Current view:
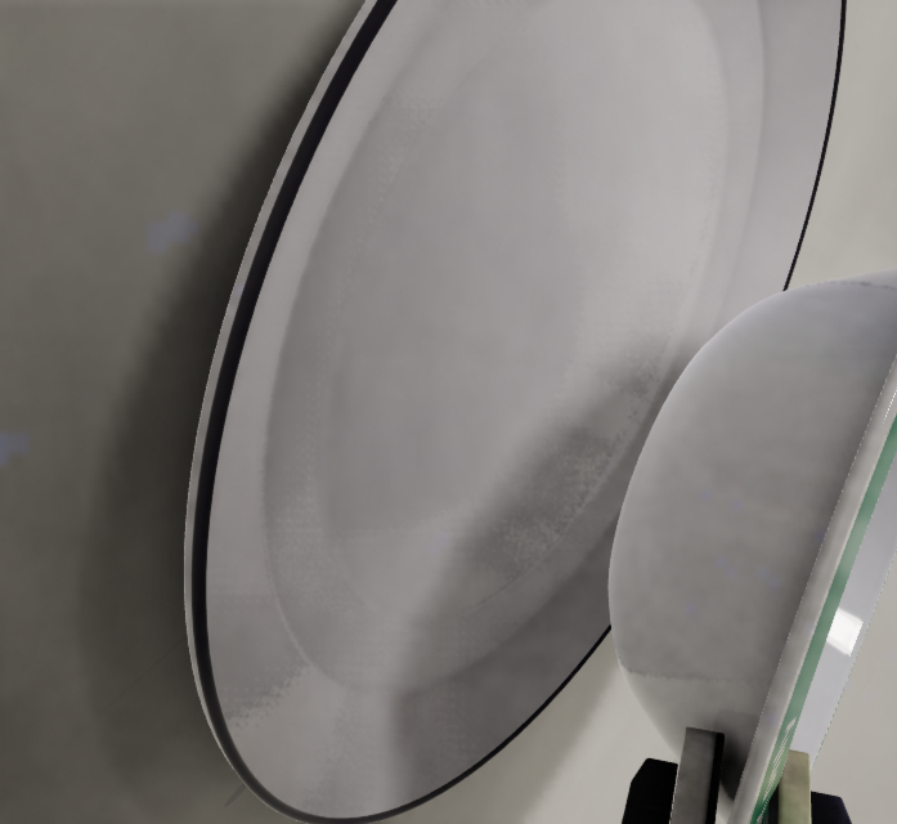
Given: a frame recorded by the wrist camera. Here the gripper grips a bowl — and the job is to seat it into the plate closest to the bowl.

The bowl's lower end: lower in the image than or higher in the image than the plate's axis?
Lower
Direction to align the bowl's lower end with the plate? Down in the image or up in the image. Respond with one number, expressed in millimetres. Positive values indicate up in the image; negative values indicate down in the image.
+19.8
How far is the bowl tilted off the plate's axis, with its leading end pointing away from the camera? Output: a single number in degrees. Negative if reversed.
+1
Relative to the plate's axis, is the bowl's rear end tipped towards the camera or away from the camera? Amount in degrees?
Towards, 1 degree
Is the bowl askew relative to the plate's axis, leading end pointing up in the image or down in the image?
Down
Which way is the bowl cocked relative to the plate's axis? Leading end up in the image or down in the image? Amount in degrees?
Down, 4 degrees
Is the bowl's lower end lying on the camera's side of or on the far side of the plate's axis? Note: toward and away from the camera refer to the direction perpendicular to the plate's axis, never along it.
Far side
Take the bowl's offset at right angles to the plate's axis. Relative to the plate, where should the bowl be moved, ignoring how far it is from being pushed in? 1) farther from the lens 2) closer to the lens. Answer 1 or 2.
2
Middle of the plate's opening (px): (635, 352)
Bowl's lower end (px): (686, 479)
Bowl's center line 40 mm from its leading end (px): (855, 545)
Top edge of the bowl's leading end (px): (744, 324)
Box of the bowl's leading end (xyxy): [603, 320, 752, 635]
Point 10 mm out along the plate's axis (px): (679, 372)
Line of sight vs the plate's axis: 69 degrees
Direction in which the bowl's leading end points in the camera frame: [-0.89, -0.32, 0.33]
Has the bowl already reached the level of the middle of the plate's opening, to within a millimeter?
No
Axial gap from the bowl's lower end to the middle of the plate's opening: 12.1 mm
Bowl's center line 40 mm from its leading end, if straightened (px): (849, 558)
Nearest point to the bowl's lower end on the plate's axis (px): (689, 376)
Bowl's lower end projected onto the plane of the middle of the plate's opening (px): (640, 457)
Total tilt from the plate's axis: 5 degrees
